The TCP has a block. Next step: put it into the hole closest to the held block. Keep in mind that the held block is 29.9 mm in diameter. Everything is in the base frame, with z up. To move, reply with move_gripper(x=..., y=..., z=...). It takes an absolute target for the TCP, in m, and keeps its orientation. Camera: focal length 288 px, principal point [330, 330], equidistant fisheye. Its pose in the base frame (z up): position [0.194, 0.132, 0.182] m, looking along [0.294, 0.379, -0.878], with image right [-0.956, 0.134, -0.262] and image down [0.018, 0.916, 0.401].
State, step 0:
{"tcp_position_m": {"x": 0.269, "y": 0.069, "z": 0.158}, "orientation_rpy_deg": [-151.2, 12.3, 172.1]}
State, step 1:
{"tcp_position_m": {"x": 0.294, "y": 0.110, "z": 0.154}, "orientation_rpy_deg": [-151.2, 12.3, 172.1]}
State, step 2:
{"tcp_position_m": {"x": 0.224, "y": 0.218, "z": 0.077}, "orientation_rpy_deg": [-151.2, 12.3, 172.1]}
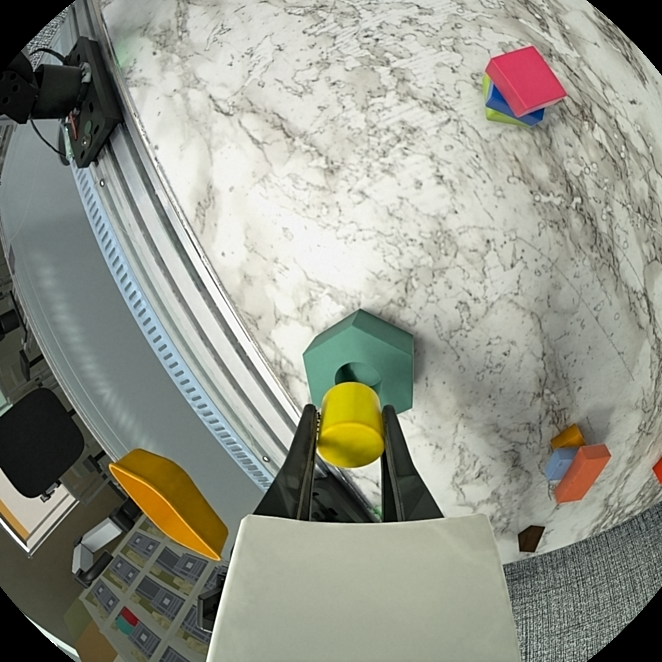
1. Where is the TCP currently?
{"x": 0.224, "y": 0.218, "z": 0.077}
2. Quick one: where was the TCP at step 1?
{"x": 0.294, "y": 0.110, "z": 0.154}
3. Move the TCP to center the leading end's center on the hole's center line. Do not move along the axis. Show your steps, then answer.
Now at {"x": 0.224, "y": 0.218, "z": 0.077}
Move by {"x": 0.004, "y": 0.011, "z": 0.000}
x: 0.224 + 0.004 = 0.228
y: 0.218 + 0.011 = 0.229
z: 0.077 + 0.000 = 0.077
Answer: move_gripper(x=0.228, y=0.229, z=0.077)
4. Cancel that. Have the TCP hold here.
move_gripper(x=0.224, y=0.218, z=0.077)
